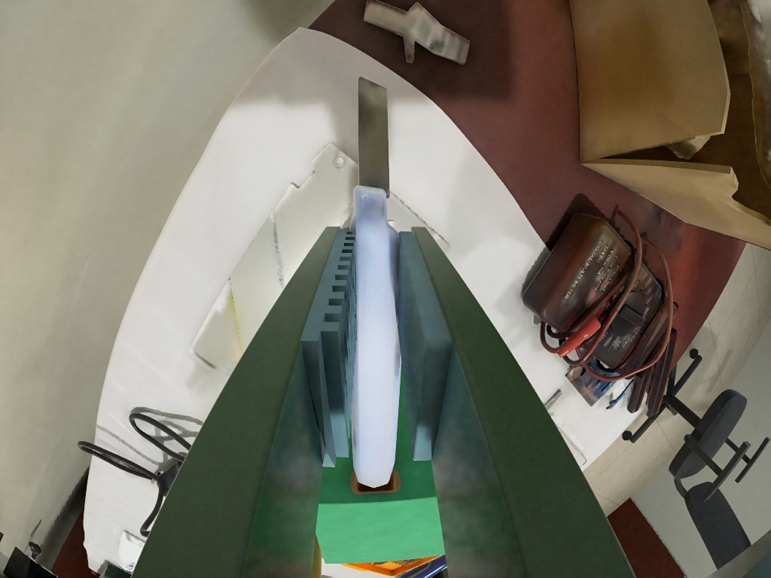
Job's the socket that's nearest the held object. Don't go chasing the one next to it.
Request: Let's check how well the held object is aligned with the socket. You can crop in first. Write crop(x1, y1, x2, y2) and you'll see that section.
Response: crop(300, 360, 450, 510)
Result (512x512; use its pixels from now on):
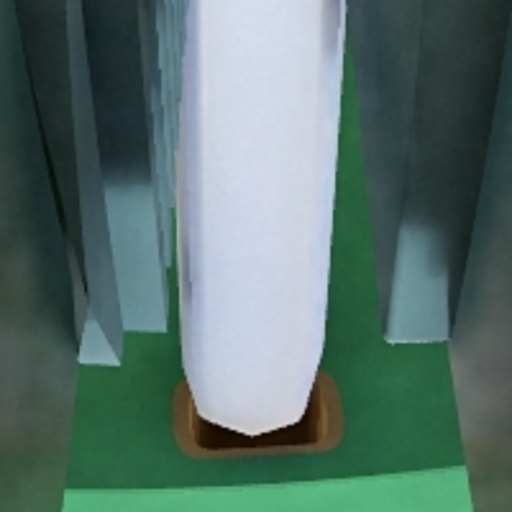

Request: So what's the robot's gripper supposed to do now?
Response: Move the held object 0.5 mm to the far side. Then guide it straight in.

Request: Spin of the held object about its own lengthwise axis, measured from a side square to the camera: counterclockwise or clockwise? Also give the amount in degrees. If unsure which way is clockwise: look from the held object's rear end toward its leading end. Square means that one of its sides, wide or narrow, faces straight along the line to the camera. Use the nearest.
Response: 6.4° counterclockwise

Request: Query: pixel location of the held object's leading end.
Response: (254, 412)

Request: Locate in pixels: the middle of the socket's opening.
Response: (257, 412)

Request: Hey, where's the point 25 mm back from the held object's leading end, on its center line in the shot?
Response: (256, 242)

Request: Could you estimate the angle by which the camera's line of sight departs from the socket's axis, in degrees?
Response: 37.7

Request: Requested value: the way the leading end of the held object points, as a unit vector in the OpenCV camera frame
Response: [-0.03, 0.95, 0.31]

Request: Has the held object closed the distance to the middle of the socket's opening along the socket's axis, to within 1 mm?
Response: yes

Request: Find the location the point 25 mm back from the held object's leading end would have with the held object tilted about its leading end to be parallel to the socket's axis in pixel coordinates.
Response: (252, 246)

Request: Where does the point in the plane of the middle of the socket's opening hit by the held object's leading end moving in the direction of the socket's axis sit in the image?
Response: (255, 416)

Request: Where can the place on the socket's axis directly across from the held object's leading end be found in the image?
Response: (257, 408)
